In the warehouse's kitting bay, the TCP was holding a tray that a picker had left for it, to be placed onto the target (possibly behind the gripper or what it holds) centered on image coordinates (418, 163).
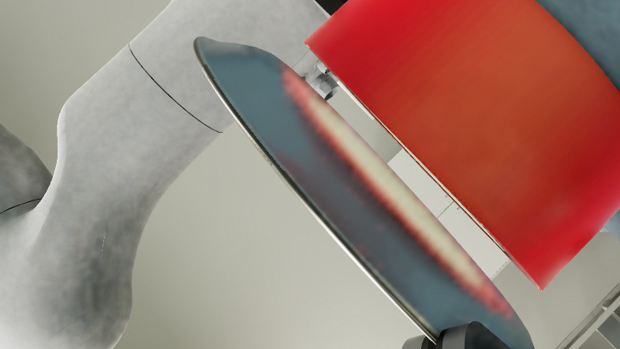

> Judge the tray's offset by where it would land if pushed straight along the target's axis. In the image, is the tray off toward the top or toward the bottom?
Bottom
